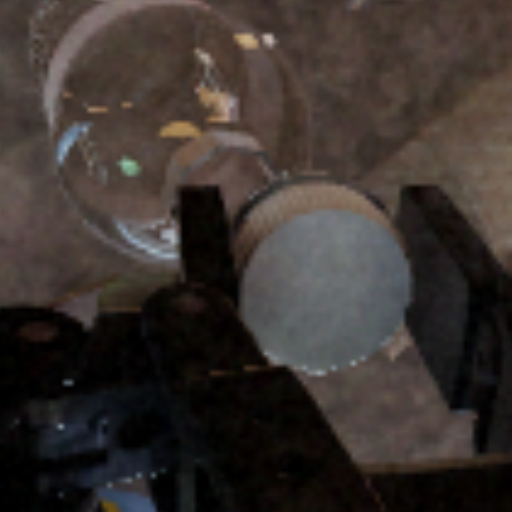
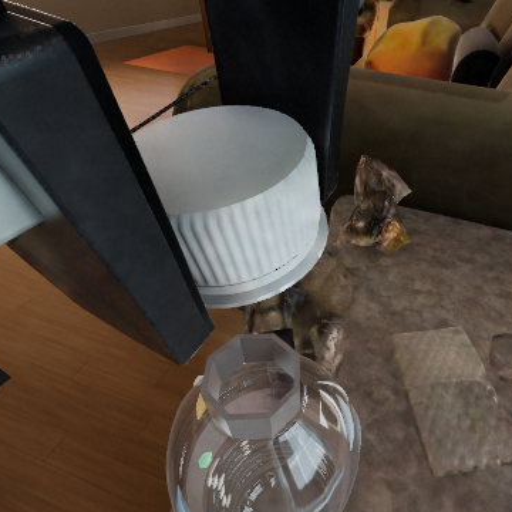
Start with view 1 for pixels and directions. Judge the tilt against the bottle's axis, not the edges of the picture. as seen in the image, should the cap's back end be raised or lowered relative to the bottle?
it should be lowered.
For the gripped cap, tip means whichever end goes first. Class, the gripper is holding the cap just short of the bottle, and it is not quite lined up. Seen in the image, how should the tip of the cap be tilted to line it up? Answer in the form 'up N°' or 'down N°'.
up 3°
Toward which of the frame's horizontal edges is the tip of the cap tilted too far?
Toward the bottom edge
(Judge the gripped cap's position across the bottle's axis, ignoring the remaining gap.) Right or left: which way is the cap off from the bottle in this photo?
It's off to the right.
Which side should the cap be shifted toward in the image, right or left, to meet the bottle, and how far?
Left, 4.6 mm
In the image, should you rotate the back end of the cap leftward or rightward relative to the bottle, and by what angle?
Rightward, 8°
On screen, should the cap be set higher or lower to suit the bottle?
lower
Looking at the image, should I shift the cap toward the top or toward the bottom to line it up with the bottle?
Shift it toward the bottom of the image.
